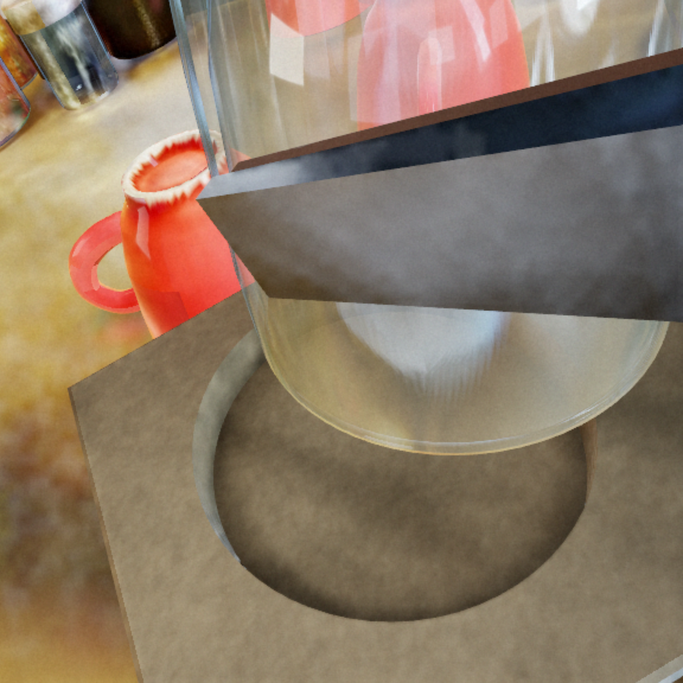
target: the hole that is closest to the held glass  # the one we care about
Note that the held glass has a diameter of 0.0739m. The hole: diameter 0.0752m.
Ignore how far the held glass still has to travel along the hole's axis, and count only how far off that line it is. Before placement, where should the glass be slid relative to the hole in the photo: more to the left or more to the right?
It should be slid more to the left.
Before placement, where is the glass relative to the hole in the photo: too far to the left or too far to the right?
It's too far to the right.
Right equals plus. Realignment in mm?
-16.7 mm
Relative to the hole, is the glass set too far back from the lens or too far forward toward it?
Too far back from the lens, 21.3 mm.
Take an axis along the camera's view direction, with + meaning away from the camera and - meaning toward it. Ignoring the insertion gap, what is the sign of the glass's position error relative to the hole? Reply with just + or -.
+
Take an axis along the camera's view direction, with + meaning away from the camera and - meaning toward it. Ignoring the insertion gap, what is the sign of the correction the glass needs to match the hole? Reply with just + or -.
-
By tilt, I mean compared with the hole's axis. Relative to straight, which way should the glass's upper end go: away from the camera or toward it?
Its upper end should go away from the camera.
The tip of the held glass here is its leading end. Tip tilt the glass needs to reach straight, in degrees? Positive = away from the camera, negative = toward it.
-4°
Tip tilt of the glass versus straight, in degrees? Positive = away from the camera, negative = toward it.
+4°
